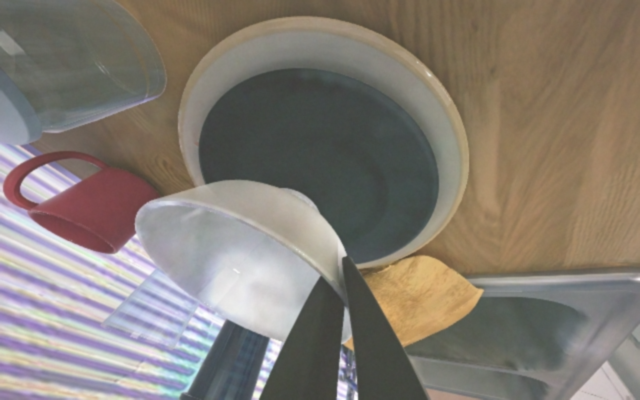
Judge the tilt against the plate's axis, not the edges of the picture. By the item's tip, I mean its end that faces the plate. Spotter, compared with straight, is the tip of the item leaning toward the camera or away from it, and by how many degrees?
Away from the camera, 3°
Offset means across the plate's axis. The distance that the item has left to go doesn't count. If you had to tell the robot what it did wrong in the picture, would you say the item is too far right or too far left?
I'd say it's too far left.
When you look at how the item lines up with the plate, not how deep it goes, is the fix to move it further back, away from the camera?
No
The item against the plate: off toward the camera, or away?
away
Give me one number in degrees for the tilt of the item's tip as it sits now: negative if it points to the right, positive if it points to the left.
-7°
